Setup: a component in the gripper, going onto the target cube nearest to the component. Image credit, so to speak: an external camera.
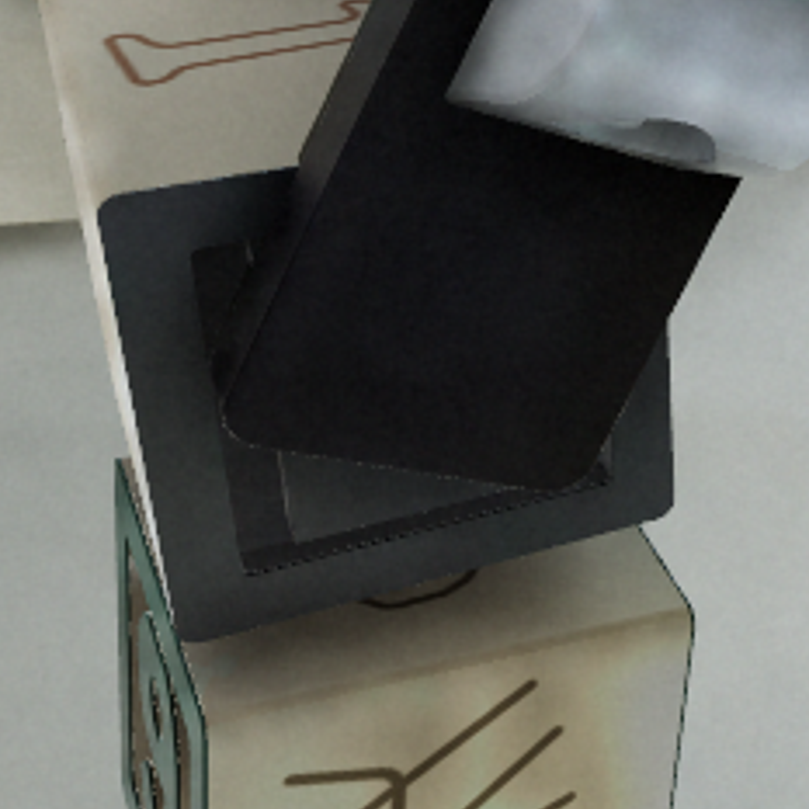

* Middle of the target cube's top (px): [402, 530]
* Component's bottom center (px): [387, 447]
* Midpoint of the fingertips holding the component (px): [340, 295]
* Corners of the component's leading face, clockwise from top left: [112, 381], [545, 294], [676, 516], [178, 649]
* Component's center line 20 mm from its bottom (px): [359, 194]
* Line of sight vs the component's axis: 54°
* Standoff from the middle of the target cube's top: 3.6 mm
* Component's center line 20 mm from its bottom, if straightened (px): [394, 189]
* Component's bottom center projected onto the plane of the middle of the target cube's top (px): [386, 489]

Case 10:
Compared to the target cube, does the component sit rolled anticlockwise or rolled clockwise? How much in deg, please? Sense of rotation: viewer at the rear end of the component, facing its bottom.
2° clockwise

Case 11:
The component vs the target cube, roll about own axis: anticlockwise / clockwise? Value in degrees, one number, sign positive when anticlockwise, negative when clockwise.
-2

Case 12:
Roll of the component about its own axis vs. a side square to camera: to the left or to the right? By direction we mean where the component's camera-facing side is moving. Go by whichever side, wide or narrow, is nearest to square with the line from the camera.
Right

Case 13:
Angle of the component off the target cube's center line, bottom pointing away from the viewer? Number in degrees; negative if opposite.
1

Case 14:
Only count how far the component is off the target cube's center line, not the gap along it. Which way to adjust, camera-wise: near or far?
Near.

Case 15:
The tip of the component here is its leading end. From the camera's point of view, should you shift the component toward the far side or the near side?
The near side

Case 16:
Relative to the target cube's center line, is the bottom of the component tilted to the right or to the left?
Right

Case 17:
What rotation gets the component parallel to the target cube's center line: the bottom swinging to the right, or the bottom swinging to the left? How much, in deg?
6° left
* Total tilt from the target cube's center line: 6°
